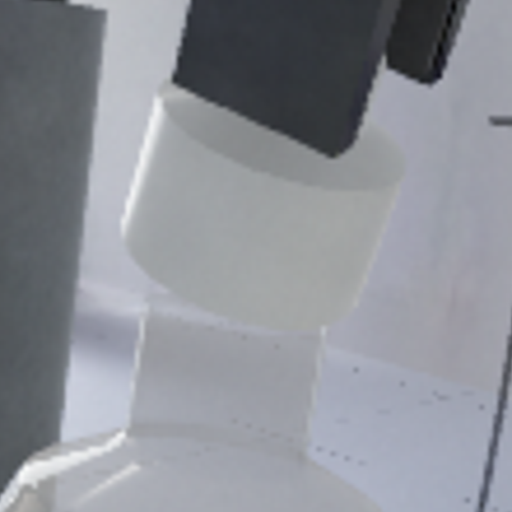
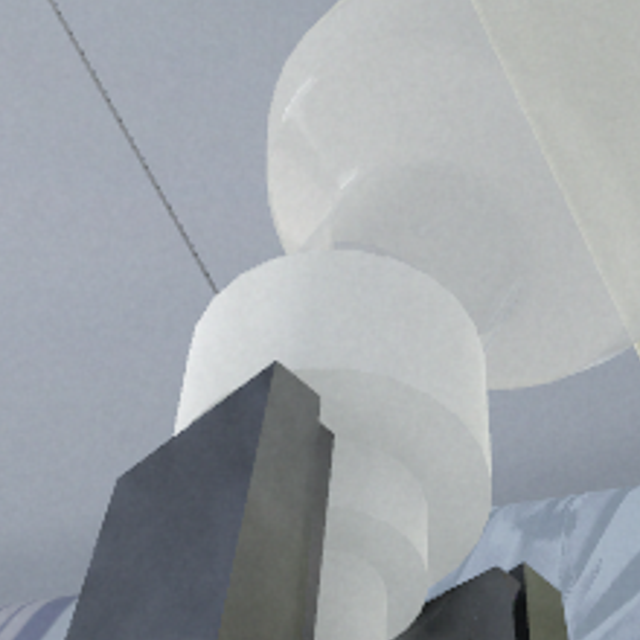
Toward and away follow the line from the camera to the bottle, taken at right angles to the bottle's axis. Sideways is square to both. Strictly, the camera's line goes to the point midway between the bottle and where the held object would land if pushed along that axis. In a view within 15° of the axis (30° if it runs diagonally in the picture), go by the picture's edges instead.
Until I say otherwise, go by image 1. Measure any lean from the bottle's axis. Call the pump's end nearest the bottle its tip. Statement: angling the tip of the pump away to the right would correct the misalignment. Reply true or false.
true
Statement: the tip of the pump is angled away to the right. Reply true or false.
false
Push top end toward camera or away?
away
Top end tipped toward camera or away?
toward
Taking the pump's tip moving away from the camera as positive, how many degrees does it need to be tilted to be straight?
-18.9°
